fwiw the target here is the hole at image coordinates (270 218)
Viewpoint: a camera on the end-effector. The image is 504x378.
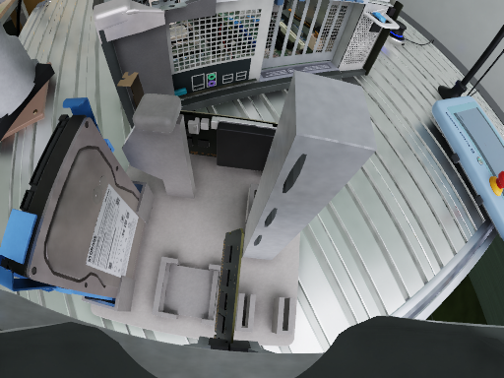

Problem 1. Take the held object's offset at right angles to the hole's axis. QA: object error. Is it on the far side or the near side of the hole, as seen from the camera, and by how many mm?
Near side, 5.8 mm
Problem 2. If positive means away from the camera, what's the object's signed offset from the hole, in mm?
-5.8 mm
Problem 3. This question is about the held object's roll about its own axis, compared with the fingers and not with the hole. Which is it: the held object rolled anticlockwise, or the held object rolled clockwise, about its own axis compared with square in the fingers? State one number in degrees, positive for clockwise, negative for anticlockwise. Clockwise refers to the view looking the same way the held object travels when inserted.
16
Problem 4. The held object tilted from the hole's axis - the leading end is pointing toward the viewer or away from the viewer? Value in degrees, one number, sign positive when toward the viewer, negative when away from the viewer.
9
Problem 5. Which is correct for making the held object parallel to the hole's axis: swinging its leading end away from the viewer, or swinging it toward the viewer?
away
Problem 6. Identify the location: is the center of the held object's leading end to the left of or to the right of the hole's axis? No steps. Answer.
left
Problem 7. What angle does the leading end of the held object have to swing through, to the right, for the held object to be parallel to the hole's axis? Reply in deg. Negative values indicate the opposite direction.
0
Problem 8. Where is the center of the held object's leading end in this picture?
(233,230)
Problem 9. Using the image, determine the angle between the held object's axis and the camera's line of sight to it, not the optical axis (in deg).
82°
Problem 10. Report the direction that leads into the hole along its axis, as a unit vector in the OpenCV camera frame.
[0.09, -0.89, 0.45]
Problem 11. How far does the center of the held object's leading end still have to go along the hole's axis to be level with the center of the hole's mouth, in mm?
11.3 mm
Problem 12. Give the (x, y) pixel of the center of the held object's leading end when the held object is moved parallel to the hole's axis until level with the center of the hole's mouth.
(236,211)
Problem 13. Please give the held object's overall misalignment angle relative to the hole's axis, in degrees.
9°
